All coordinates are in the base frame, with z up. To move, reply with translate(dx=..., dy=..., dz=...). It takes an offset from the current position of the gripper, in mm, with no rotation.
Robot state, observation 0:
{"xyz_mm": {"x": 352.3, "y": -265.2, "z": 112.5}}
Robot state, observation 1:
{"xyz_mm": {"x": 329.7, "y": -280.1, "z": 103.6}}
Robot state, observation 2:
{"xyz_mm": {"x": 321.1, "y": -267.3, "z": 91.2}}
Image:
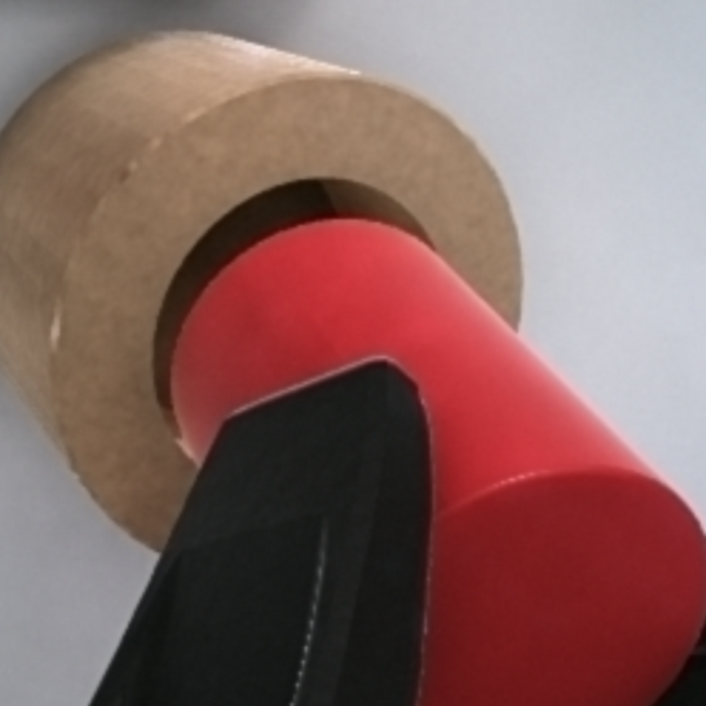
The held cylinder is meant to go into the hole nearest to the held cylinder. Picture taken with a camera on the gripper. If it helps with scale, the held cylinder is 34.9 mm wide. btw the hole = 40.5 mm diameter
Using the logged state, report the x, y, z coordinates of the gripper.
{"x": 321.1, "y": -267.3, "z": 91.2}

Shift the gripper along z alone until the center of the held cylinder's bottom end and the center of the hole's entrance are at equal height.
translate(dx=0.0, dy=0.0, dz=-12.6)
